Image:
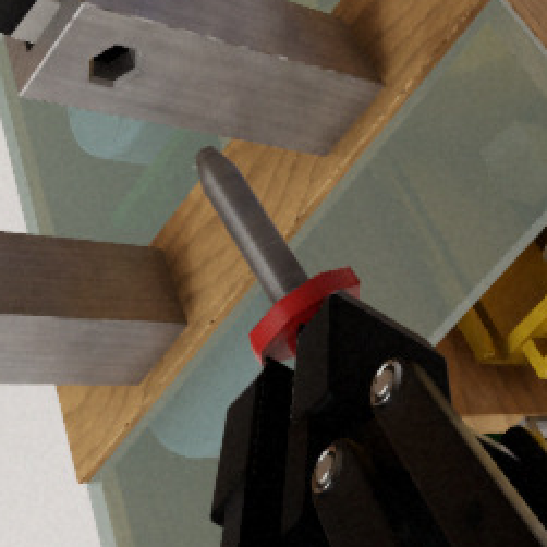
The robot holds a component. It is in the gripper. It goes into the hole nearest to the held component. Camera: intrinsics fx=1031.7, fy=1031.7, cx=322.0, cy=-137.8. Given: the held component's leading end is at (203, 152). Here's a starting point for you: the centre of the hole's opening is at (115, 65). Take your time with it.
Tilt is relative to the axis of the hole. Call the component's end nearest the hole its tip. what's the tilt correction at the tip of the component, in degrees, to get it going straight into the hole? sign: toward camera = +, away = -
-11°

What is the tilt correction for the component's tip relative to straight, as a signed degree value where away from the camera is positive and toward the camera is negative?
+11°

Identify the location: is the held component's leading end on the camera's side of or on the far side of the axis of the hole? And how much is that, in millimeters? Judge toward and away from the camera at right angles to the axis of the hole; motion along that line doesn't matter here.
3.1 mm to the far side
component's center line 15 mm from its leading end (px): (254, 234)
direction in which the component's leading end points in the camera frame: [-0.55, -0.62, 0.56]
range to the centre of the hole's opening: 17.3 cm
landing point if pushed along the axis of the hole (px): (164, 59)
